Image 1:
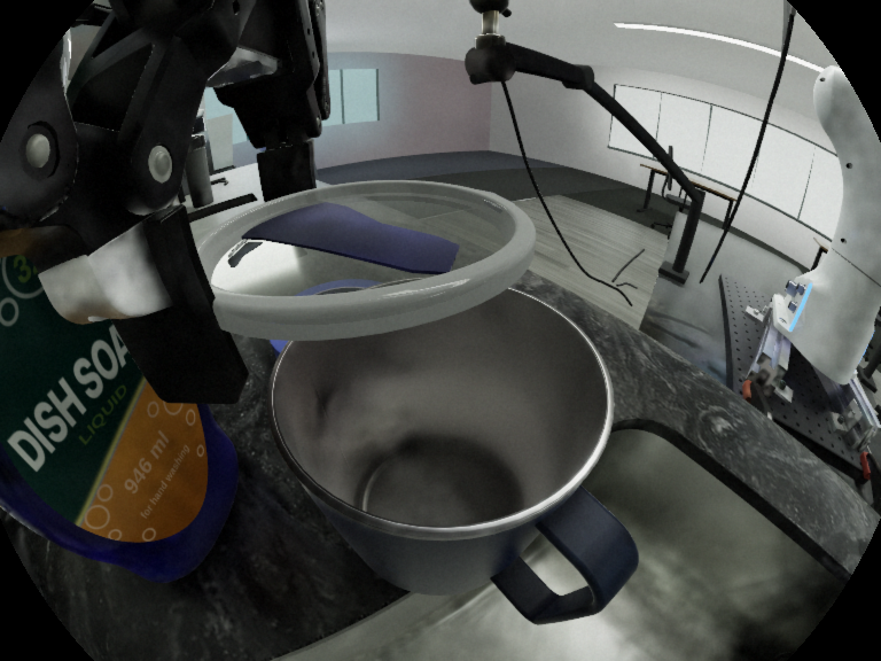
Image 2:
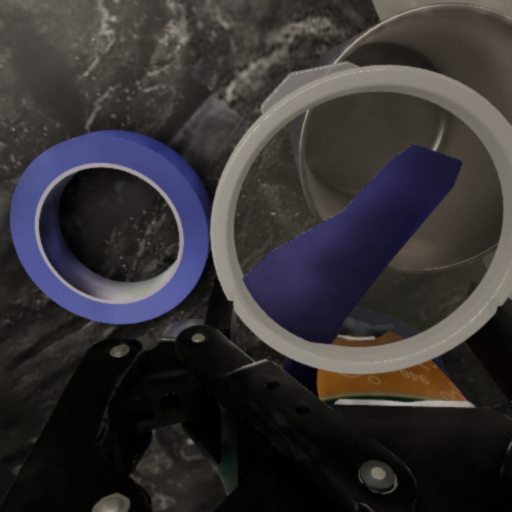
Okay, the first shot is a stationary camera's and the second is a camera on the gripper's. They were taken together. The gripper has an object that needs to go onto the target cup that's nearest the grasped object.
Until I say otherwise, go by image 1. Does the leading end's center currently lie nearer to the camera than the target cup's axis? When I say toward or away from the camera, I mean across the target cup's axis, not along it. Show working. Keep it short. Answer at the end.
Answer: Image 1: leading end at (351, 236), target cup at (441, 358)
Image 2: leading end at (359, 236), target cup at (431, 152)
Let g be the gap along the axis, d the offset away from image 1's camera, and s the offset to the right in image 1
s ≈ -20.7 mm
In image 1 it looks 32.8 mm out along the axis: 0.75 g + 0.66 d + 0.11 s = 32.8
In image 2 it looks -6.0 mm out along the axis: 0.35 g - 0.84 d - 0.41 s = -6.0
Solving: g = 23.1 mm, d = 26.9 mm
=> No
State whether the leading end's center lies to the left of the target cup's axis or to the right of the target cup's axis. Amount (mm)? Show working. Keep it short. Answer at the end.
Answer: Leading end at (351, 236), target cup at (441, 358)
Gap along the axis ≈ 23.4 mm
Pushed straight on, it lands at (361, 307)
Its miss has a component of 74.5 px to the left
Scale that way ≈ 3.59 px/mm
Offset = 74.5 / 3.59 = 20.8 mm
=> 20.8 mm left
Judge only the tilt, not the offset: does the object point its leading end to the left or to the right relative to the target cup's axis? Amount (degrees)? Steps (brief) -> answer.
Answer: Leading end at (351, 236)
10 mm back along its center line: (348, 201)
If it were straight, that would be at (347, 201)
The difference has a component of 0.3 px to the right
At about 3.74 px/mm, that's 0.3 / 3.74 = 0.1 mm
Its rear end leans asin(0.1 / 10) = 1° that way, so its leading end points to the left
=> 1° left
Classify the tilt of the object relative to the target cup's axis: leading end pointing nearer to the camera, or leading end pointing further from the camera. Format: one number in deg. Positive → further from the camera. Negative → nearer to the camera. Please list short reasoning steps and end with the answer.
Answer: If it were straight, the object would be seen about 70° from end-on
It's seen about 70° from end-on
Its rear end leans 70 - 70 = 0°
=> 0
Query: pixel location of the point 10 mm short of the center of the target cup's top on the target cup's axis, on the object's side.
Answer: (441, 325)
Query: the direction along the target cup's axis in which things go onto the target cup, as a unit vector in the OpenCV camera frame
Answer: [-0.01, 0.80, 0.60]
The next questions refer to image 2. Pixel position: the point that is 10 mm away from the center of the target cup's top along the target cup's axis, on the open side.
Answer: (442, 157)
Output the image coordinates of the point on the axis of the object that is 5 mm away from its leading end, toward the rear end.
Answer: (362, 242)
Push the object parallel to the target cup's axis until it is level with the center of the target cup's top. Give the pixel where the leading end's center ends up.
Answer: (347, 215)
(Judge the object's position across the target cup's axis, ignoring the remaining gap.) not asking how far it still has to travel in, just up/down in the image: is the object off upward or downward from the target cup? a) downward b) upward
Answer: a
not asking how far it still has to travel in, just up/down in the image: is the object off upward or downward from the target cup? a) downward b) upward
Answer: a
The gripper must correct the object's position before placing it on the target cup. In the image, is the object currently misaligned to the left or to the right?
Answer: To the left
